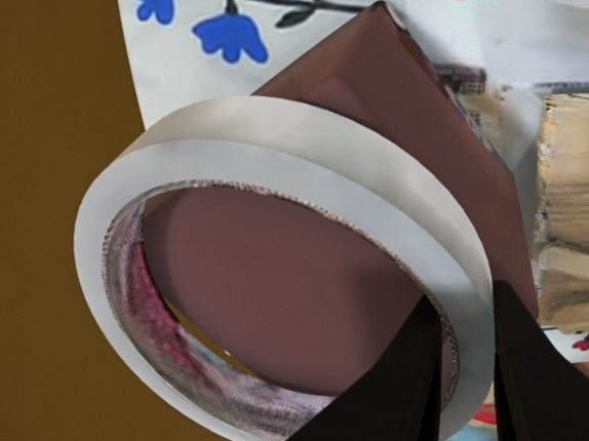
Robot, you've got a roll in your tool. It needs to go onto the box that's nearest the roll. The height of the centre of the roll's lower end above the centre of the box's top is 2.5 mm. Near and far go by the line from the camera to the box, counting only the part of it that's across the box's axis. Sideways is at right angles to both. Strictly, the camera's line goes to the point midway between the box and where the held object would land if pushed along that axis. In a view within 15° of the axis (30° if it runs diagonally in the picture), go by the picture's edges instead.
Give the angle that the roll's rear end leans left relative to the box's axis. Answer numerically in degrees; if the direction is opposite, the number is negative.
1.0
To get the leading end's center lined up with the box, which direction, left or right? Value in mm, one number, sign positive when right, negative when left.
5.2
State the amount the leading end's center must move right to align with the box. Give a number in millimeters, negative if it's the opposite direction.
5.2
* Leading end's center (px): (289, 294)
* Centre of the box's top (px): (311, 295)
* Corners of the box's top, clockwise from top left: (110, 249), (334, 78), (542, 322), (306, 415)
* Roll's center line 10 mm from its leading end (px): (278, 324)
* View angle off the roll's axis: 47.5 deg
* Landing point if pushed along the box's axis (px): (291, 287)
